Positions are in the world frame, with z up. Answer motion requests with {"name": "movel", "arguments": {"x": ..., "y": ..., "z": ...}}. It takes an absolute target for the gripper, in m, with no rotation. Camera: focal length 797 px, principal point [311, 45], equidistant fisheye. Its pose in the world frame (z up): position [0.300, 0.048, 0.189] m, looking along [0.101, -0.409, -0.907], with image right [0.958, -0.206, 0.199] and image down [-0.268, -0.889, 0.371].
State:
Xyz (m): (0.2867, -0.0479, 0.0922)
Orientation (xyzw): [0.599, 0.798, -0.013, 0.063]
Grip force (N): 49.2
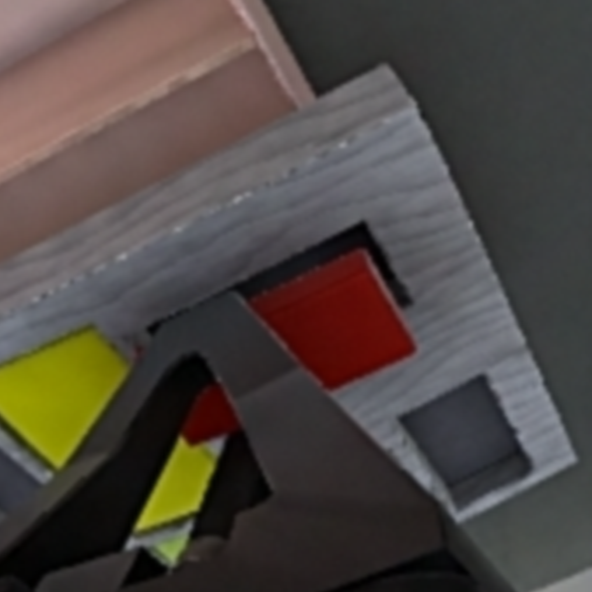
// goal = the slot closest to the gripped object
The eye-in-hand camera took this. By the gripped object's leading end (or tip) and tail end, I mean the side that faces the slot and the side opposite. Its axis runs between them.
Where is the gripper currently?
(0.2867, -0.0479, 0.0922)
